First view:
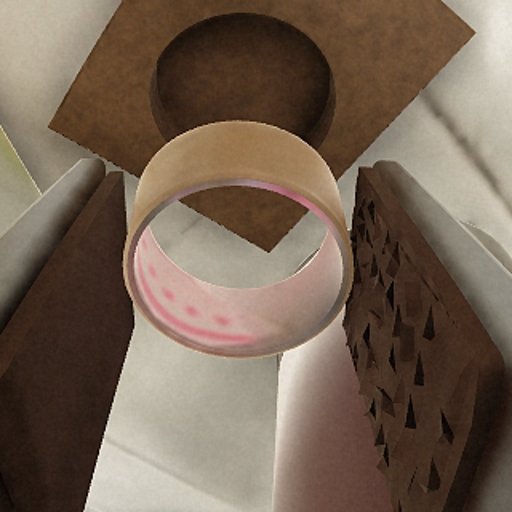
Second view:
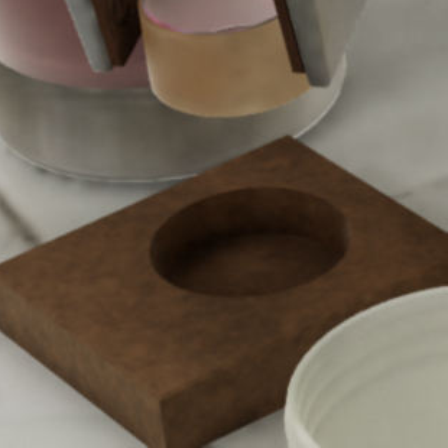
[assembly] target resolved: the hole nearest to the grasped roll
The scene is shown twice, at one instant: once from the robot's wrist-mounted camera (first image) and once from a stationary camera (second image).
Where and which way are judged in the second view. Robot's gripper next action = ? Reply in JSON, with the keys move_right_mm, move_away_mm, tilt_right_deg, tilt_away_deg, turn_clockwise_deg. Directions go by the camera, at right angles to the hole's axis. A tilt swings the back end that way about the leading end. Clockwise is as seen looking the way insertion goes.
{"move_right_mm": -2.0, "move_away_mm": -3.9, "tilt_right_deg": 2, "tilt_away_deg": 3, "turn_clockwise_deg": 0}
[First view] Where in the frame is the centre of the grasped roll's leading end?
[237, 216]
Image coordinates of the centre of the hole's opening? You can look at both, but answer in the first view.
[241, 103]
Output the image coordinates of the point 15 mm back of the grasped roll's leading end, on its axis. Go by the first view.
[236, 274]
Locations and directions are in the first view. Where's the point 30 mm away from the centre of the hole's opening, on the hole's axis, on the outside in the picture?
[239, 181]
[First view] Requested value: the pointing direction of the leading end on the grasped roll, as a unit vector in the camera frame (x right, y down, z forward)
[0.00, -0.60, 0.80]
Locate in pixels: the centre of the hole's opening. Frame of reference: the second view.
[251, 240]
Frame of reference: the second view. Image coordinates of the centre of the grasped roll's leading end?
[239, 68]
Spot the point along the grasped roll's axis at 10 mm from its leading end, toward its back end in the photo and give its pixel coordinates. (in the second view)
[231, 20]
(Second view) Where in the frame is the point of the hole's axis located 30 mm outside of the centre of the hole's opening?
[232, 96]
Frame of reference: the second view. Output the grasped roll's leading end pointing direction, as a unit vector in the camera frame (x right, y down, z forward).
[0.18, 0.83, 0.53]
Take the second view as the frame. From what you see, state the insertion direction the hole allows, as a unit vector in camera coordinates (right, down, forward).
[0.15, 0.86, 0.49]
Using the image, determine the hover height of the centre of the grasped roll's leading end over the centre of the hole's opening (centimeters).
3.34 cm
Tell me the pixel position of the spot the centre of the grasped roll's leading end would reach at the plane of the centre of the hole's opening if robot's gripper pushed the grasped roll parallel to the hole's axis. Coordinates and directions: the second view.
[260, 228]
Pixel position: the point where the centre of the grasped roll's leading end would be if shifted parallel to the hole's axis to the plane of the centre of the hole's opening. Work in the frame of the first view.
[240, 122]
